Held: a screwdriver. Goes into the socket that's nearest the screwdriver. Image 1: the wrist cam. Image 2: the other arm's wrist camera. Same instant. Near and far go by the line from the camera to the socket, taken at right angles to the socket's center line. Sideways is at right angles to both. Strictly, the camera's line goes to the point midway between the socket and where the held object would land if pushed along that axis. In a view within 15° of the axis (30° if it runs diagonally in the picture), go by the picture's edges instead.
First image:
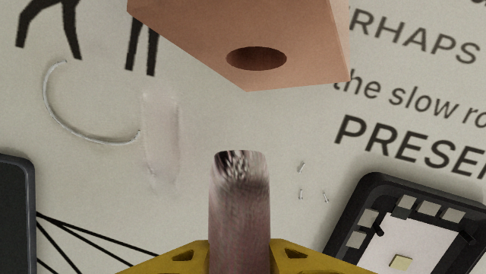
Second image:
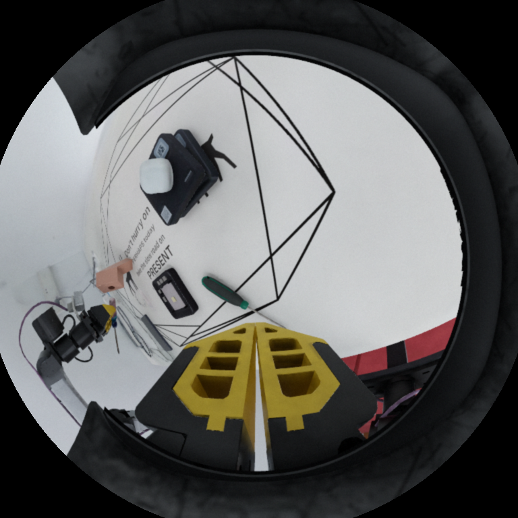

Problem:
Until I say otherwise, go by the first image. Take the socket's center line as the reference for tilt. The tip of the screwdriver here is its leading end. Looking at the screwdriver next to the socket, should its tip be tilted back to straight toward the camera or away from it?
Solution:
Its tip should be tilted back toward the camera.
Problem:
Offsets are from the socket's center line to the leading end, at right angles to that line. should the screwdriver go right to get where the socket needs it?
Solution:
yes
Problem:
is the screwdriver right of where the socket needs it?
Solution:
no
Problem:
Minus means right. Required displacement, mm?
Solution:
-4.8 mm
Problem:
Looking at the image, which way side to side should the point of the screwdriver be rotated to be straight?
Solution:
Right
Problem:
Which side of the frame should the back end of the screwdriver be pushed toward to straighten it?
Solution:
Left
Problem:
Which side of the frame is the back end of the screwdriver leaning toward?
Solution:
Right
